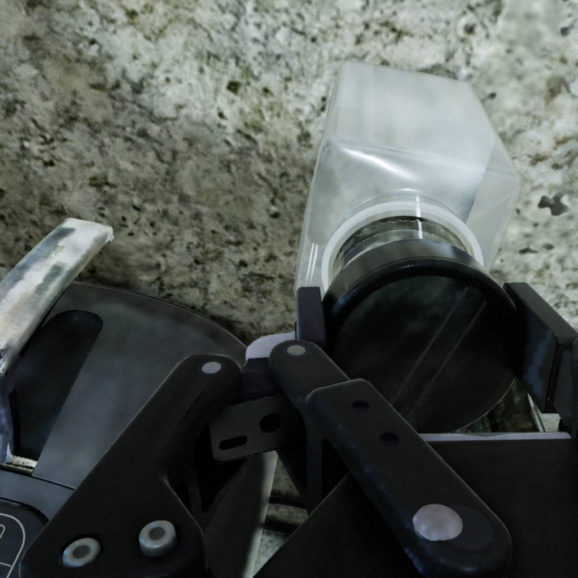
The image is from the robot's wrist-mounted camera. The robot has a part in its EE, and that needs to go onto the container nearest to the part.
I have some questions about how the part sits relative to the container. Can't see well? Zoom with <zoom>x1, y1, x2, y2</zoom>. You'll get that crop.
<zoom>270, 190, 530, 450</zoom>
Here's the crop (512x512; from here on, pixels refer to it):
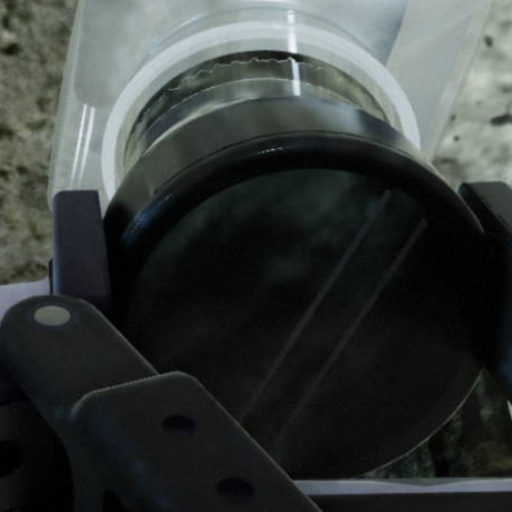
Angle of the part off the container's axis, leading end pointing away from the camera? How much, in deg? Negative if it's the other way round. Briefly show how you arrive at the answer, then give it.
If it were straight, the part would be seen about 38° from end-on
It's seen about 28° from end-on
Its back end leans 38 - 28 = 10° nearer to the camera, so its leading end points further from the camera
So: +10
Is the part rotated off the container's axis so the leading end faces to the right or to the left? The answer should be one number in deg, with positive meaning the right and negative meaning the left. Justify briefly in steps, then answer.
Leading end at (272, 266)
10 mm back along its center line: (285, 296)
If it were straight, that would be at (276, 308)
The difference has a component of 9.9 px to the right
At about 7.07 px/mm, that's 9.9 / 7.07 = 1.4 mm
Its back end leans asin(1.4 / 10) = 8° that way, so its leading end points to the left
So: -8
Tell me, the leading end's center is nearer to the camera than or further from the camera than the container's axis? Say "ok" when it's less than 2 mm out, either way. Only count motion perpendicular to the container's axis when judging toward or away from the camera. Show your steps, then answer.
Leading end at (272, 266), container at (260, 217)
Gap along the axis ≈ 16.6 mm
Pushed straight on, it lands at (267, 203)
Its miss has a component of 13.5 px nearer to the camera
Scale that way ≈ 4.93 px/mm
Offset = 13.5 / 4.93 = 2.7 mm
So: Nearer
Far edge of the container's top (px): (269, 329)
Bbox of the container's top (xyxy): [116, 90, 413, 328]
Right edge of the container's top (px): (414, 207)
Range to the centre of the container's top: 18.5 cm
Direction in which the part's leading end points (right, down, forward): [0.02, -0.38, 0.92]
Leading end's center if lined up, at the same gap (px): (265, 280)
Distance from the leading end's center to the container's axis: 3.0 mm
